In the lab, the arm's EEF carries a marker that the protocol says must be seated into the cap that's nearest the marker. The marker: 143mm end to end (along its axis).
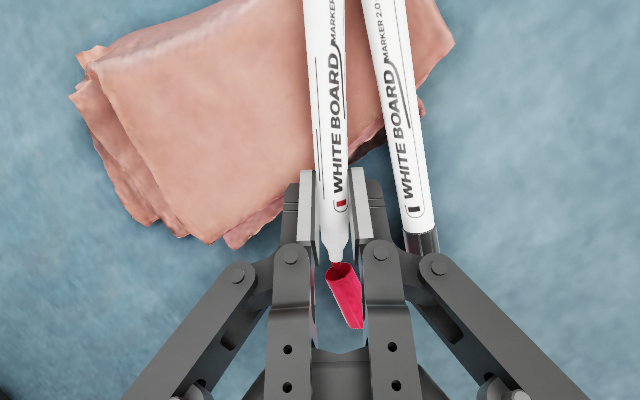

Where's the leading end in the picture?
[336, 268]
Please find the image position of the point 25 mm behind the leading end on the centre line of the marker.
[334, 224]
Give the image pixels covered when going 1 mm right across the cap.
2.0
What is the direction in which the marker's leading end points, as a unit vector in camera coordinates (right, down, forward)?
[0.06, 0.92, 0.38]
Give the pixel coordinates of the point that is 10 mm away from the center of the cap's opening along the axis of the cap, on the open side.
[330, 255]
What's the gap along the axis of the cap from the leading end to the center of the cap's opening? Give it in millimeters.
1.7 mm
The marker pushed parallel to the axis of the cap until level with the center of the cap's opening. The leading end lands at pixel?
[337, 271]
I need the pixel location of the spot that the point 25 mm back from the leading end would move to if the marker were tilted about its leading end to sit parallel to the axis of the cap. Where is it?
[315, 227]
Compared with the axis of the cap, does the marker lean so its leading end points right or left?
Left
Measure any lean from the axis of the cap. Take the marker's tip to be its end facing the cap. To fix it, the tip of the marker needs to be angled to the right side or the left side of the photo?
It needs to be angled to the right side.
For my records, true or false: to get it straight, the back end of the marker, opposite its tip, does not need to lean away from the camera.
False
